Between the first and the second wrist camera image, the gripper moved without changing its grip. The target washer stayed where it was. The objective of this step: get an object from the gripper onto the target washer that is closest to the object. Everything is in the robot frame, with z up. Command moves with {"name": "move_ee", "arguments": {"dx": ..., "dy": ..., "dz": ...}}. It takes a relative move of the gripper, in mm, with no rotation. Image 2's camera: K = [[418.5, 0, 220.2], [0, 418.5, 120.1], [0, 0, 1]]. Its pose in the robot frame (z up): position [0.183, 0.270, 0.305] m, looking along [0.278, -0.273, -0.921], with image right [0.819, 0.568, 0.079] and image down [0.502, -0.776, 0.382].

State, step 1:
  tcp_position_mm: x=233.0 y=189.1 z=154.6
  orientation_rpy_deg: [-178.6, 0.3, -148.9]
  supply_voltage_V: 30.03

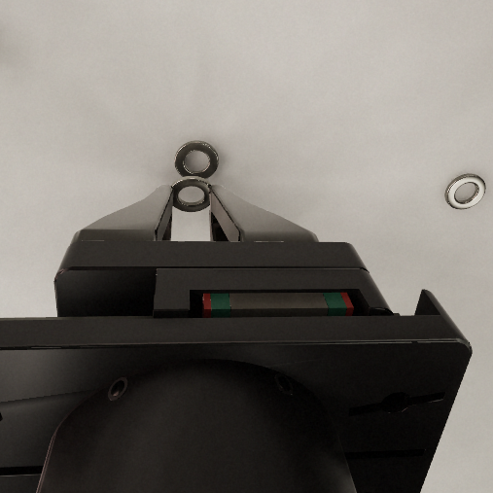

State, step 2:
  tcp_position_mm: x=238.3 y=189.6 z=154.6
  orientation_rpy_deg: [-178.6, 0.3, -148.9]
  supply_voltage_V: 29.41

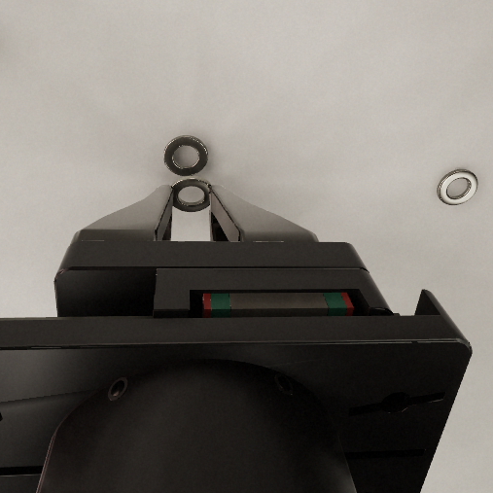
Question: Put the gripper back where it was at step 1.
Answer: {"name": "move_ee", "arguments": {"dx": -5.3, "dy": -0.5, "dz": 0.0}}
